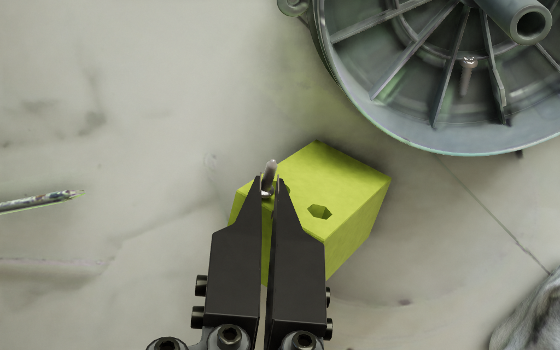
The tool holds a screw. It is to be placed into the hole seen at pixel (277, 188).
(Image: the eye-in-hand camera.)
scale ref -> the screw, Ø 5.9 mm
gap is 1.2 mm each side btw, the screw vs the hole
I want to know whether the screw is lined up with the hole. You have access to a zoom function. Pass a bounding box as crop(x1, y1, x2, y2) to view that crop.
crop(230, 110, 350, 230)
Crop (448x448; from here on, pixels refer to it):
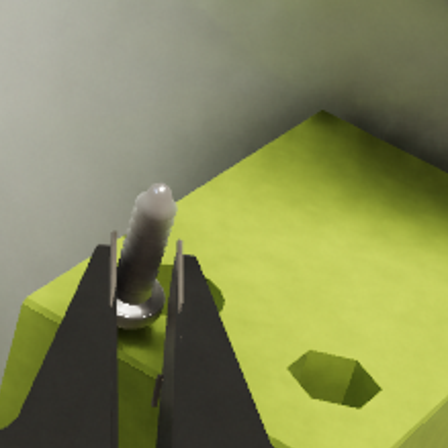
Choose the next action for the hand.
Swing the screw's back end 14 degrees farther from the camera, pivoting on its leading end. Shift the screw 3.8 mm right and 7.8 mm farther from the camera. Then push it straight in.
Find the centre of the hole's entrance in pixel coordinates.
x=177, y=291
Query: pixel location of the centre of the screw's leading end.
x=125, y=309
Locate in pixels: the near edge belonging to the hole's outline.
x=170, y=317
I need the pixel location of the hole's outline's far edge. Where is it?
x=183, y=267
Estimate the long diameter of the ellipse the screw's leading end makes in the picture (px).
72 px
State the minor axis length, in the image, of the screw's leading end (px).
52 px
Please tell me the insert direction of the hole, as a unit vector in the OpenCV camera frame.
[-0.24, 0.83, 0.51]
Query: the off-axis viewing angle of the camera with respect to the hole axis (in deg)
58 degrees
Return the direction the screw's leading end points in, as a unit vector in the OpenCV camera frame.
[-0.21, 0.68, 0.70]
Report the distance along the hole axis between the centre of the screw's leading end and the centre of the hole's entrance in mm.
1.8 mm
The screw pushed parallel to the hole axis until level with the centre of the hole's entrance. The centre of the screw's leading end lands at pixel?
x=120, y=326
